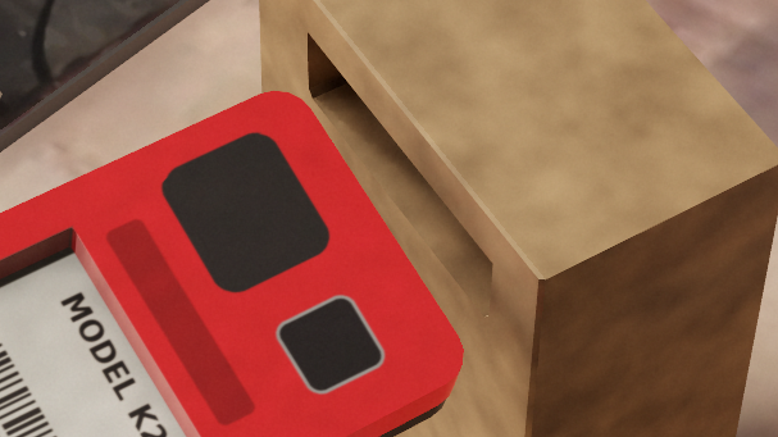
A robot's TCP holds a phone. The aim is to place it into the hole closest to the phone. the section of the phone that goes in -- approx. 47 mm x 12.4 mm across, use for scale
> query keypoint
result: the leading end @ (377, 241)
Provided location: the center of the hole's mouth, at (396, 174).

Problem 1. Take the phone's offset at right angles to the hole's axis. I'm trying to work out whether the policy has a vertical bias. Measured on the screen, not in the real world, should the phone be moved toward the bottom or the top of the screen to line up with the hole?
Top

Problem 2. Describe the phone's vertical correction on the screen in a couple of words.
Move it up

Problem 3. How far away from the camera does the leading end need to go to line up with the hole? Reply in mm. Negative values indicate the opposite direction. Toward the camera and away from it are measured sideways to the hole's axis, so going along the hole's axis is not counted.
+13

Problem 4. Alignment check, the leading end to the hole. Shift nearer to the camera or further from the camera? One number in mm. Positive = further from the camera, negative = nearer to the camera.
+13

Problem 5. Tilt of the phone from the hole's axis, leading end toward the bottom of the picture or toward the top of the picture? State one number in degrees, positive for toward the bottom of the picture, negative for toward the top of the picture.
-1

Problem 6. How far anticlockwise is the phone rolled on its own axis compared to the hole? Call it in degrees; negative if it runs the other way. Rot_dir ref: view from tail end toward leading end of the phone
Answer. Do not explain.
-14

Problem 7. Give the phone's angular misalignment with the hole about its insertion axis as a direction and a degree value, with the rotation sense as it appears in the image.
clockwise 14 deg

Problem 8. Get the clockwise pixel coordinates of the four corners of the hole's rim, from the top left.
(307, 31), (492, 263), (488, 323), (308, 93)

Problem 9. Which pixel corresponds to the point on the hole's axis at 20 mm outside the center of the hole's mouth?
(269, 234)

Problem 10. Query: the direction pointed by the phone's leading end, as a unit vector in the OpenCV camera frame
[0.81, -0.41, 0.41]

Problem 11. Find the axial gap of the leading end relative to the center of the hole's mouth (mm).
11 mm

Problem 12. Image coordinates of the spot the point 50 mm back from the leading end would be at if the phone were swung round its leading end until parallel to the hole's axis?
(32, 404)

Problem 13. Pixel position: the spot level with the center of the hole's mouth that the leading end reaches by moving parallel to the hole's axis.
(448, 207)
